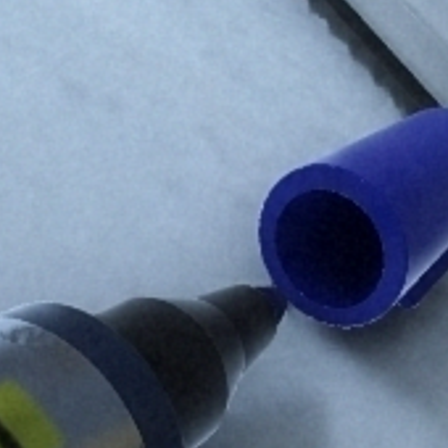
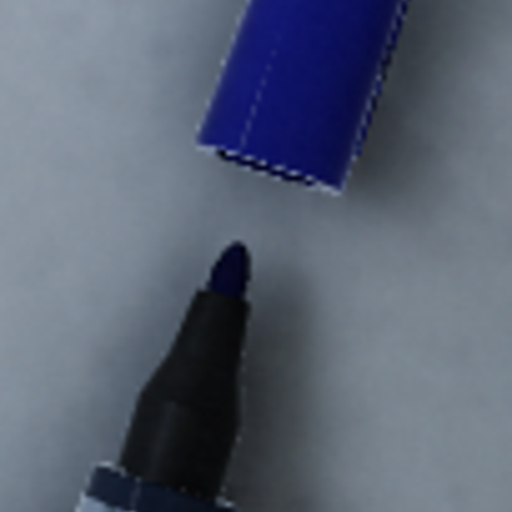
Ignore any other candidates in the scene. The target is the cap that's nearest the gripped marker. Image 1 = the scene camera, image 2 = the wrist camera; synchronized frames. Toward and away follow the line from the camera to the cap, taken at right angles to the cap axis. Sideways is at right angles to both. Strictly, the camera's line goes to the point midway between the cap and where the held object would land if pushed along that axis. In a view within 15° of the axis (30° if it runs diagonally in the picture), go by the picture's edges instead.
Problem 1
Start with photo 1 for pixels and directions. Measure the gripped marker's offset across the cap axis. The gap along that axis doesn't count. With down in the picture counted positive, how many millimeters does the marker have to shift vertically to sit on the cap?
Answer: -0.9 mm

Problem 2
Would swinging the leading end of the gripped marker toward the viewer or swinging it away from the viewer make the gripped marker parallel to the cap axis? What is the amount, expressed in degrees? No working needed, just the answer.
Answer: 7° toward

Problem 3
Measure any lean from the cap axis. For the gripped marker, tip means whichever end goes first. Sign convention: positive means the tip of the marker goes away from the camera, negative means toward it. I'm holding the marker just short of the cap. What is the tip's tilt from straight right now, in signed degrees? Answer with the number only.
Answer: 7

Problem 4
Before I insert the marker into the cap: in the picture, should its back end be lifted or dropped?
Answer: Dropped

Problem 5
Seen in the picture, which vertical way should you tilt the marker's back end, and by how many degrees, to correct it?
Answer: Down, 2°

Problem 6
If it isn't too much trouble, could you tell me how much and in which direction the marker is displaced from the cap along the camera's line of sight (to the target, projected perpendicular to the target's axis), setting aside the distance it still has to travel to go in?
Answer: 1.5 mm away from the camera

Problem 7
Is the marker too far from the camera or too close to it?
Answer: Too far from the camera, by 1.5 mm.
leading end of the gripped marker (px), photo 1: (280, 296)
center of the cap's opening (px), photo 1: (327, 251)
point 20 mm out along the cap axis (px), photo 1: (221, 327)
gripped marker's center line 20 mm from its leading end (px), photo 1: (166, 369)
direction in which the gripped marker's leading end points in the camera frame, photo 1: [0.47, -0.40, 0.78]
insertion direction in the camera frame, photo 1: [0.53, -0.49, 0.69]
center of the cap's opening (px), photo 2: (266, 169)
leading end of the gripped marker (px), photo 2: (240, 241)
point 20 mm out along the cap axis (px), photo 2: (211, 327)
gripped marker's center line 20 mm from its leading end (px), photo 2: (192, 401)
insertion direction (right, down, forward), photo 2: [0.32, -0.95, -0.05]
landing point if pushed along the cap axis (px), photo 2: (265, 169)
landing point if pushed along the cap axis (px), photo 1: (323, 264)
